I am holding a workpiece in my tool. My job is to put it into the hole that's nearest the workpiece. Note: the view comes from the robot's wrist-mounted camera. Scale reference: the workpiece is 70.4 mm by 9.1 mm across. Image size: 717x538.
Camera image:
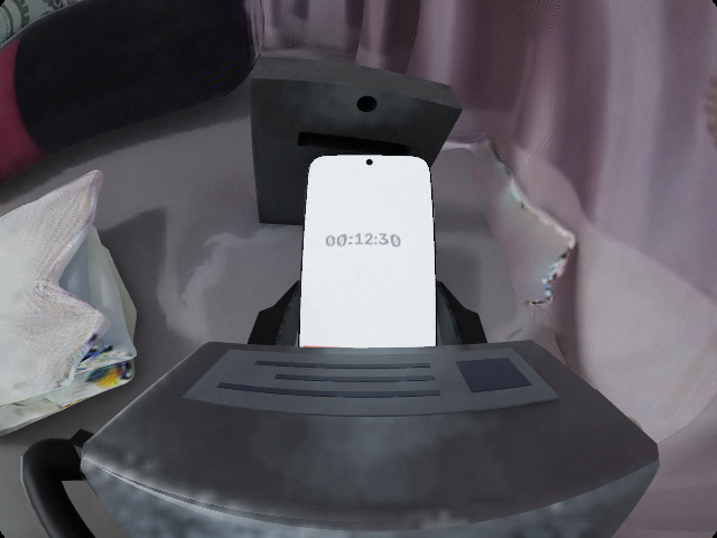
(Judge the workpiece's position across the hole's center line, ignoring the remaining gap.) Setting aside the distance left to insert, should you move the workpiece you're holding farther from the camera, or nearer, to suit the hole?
Farther
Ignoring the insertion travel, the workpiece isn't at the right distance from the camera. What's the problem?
It's too close to the camera.
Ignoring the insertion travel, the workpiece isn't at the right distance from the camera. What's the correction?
Move it farther from the camera.
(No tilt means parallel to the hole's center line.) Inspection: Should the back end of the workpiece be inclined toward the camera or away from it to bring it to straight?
The back end should be inclined 16° toward the camera.
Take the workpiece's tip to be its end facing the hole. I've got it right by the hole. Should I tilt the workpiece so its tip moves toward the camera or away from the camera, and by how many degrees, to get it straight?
Tip away from the camera, 16°
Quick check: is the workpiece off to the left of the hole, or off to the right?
It's off to the right.
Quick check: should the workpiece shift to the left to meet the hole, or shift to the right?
It should shift to the left.
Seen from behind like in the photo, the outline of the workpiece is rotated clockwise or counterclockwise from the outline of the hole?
counterclockwise
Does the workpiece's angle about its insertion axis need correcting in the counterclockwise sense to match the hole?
No.
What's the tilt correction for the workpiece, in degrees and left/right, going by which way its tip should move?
4° left
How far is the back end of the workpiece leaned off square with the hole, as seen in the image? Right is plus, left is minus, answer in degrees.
-4°
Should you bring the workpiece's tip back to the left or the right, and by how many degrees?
The left, 4°
